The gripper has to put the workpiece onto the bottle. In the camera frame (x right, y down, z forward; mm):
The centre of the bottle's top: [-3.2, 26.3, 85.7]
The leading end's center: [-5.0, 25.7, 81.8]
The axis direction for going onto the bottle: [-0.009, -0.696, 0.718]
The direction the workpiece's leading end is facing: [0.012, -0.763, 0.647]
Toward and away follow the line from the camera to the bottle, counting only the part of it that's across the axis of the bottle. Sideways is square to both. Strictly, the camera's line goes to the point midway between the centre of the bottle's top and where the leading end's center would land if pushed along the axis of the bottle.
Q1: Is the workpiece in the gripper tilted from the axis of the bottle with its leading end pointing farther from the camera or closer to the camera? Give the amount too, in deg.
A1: 6° closer
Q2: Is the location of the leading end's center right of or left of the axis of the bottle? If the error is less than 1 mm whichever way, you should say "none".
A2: Left
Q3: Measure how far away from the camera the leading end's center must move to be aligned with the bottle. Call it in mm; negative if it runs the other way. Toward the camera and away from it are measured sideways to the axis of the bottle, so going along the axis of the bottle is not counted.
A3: 3.0
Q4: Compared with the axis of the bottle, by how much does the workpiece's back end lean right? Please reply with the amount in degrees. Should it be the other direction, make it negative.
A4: -1
